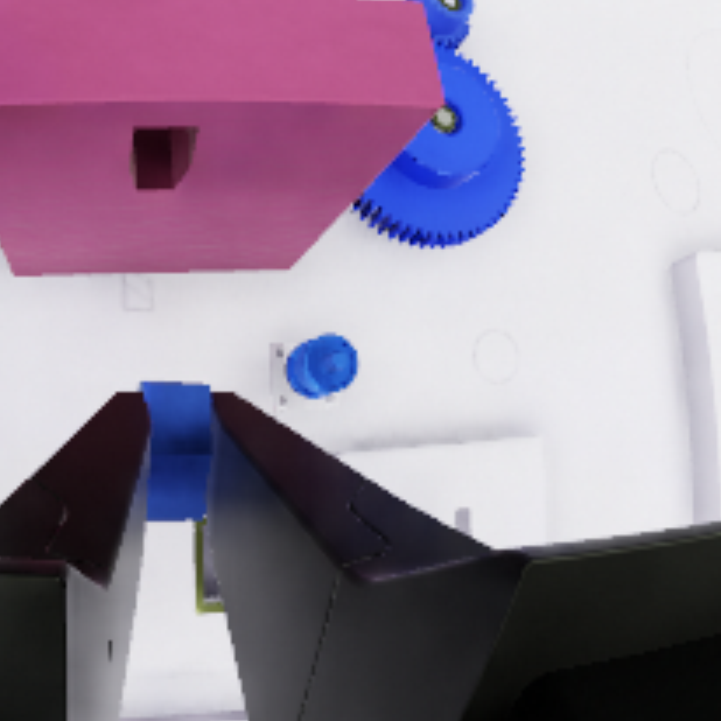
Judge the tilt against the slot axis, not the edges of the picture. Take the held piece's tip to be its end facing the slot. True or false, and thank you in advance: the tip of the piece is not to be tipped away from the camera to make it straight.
True
